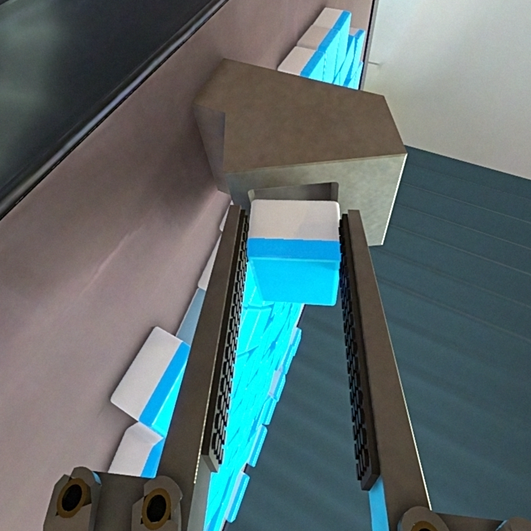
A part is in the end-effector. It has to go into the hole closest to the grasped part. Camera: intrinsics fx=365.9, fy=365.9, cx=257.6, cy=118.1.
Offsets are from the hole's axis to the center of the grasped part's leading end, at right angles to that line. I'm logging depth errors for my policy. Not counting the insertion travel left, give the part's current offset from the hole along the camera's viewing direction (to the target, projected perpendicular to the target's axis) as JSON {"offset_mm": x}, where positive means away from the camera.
{"offset_mm": 5.7}
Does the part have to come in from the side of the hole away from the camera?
Yes
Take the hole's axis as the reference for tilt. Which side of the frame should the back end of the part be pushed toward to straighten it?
Right
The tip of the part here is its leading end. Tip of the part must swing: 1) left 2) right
1
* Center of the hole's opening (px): [295, 217]
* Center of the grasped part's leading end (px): [296, 229]
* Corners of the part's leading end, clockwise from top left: [251, 198], [339, 200], [333, 254], [262, 251]
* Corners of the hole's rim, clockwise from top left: [247, 189], [339, 181], [335, 240], [261, 246]
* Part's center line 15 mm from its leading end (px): [295, 260]
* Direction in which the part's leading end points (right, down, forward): [0.09, -0.72, 0.69]
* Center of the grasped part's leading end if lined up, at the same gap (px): [296, 223]
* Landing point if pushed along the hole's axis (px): [295, 223]
